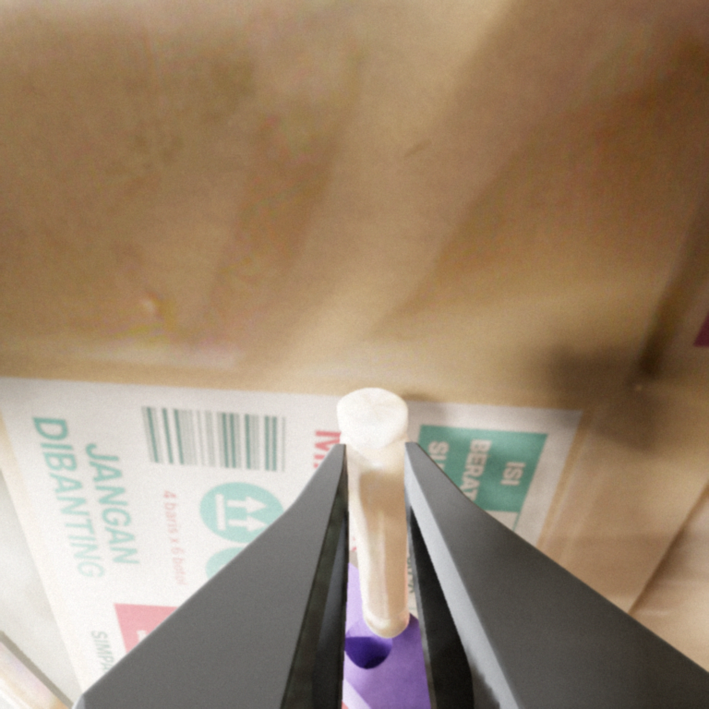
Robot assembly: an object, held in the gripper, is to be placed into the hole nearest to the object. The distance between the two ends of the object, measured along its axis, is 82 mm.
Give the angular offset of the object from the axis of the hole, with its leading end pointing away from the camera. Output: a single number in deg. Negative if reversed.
3

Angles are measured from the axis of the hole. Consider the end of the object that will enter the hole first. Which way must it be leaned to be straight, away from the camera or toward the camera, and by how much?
Toward the camera, 3°

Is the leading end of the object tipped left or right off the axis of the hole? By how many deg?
left, 8°

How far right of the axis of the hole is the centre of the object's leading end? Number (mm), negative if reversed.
8

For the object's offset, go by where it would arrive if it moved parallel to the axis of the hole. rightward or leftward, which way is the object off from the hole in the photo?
rightward

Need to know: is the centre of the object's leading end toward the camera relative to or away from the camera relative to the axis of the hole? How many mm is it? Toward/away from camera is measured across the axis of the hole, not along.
away, 5 mm

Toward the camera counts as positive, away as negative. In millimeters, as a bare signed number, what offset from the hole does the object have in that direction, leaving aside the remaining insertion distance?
-5

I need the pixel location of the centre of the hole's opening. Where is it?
[367, 642]

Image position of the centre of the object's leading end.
[385, 615]

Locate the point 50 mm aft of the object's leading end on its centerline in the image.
[378, 503]

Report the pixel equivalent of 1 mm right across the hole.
3.3

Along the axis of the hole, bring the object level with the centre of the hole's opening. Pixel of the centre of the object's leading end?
[386, 618]
